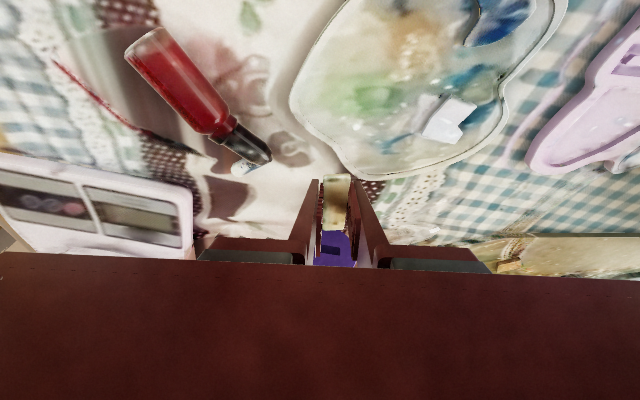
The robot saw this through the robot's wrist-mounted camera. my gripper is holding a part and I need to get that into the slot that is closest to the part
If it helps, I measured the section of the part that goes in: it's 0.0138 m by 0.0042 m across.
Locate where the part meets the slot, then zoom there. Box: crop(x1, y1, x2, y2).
crop(270, 170, 390, 290)
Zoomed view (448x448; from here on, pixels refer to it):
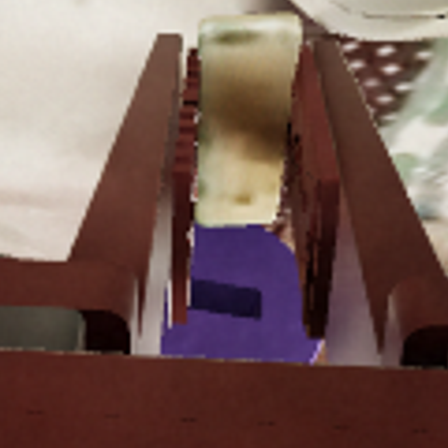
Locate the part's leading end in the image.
[233, 220]
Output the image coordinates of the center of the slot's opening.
[215, 296]
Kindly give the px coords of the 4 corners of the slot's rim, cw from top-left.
[168, 273], [261, 288], [262, 320], [166, 305]
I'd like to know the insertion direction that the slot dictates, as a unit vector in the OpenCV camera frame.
[-0.20, 0.70, 0.68]
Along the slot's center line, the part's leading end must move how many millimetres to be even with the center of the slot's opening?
9.9 mm
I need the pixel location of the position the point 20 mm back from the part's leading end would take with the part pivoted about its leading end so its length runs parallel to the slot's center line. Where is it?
[264, 136]
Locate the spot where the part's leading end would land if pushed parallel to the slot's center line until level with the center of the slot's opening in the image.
[220, 256]
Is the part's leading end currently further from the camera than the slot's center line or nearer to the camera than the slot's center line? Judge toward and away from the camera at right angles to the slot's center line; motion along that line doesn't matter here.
further
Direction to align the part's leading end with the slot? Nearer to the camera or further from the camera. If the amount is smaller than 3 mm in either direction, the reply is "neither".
nearer
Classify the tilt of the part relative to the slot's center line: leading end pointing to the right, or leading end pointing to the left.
right
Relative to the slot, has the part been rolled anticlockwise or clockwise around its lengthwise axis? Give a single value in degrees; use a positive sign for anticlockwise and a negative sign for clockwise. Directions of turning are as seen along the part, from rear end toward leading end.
1.7
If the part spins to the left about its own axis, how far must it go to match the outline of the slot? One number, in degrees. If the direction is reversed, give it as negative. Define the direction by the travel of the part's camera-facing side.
1.7
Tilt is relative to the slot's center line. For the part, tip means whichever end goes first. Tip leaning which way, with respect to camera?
Toward the camera.
